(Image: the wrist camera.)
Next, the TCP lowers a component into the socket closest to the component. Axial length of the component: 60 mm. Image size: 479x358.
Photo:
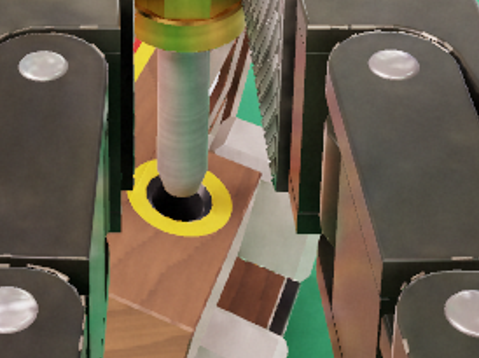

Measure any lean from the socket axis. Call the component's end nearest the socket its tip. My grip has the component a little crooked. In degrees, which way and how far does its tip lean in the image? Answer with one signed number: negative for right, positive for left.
-11.0°

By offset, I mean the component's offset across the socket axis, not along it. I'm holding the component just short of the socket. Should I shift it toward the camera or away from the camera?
I should shift it away from the camera.
